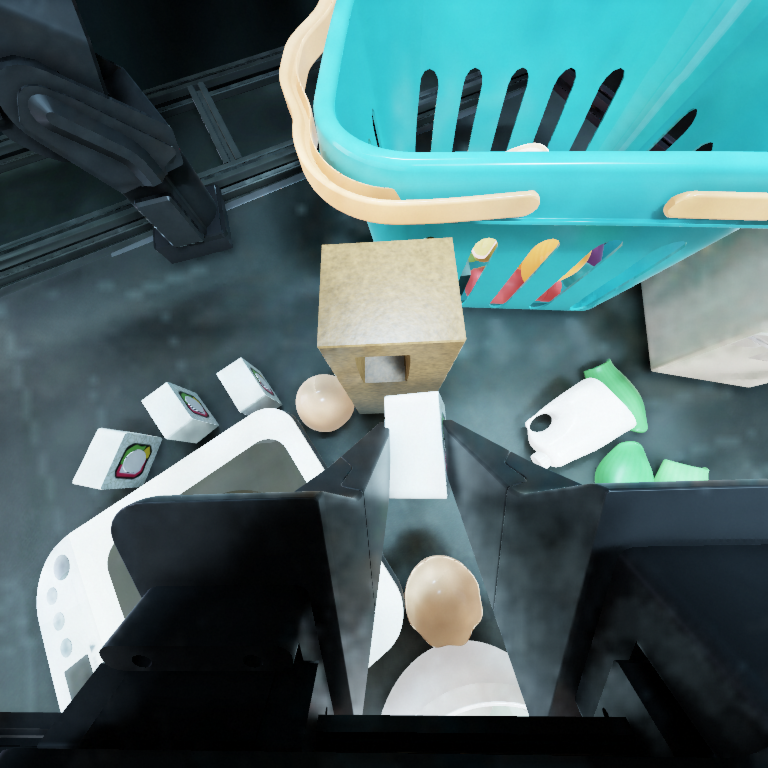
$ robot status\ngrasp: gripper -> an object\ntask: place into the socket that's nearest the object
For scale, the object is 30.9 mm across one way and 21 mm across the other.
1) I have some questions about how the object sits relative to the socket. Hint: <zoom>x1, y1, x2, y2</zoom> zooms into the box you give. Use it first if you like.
<zoom>300, 300, 510, 510</zoom>
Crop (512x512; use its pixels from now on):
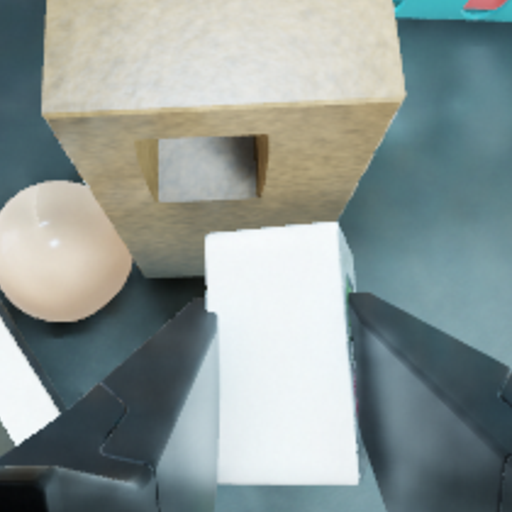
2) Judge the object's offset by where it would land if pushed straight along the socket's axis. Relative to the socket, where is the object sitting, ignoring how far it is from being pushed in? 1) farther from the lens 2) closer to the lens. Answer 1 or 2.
2
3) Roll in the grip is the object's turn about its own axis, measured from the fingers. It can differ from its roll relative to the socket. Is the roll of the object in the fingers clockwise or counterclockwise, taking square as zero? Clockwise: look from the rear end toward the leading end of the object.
Counterclockwise
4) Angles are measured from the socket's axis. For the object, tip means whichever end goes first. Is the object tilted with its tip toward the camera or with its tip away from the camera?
It's tilted 3° with its tip toward the camera.
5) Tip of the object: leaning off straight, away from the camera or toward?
Toward
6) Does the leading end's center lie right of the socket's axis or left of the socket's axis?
Right
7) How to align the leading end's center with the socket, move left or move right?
Left
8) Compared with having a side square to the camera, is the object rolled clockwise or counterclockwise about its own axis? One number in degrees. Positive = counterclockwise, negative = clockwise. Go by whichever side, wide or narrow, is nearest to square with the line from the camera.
9
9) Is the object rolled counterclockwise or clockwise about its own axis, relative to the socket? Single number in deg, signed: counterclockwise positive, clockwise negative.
14
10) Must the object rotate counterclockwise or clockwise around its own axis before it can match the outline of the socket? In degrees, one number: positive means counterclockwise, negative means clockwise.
-14
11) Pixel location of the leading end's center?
(285, 244)
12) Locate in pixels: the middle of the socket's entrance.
(205, 172)
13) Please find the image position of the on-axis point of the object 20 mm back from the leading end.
(293, 365)
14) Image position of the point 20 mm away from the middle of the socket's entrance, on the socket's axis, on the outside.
(208, 281)
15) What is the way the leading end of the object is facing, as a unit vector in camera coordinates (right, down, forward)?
[-0.03, -0.97, 0.26]
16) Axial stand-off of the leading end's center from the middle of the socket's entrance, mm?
14.8 mm
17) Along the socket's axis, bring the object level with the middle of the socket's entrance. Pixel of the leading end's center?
(279, 163)
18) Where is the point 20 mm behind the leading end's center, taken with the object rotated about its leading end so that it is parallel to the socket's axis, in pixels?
(294, 364)
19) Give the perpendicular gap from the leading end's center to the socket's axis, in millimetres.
13.8 mm
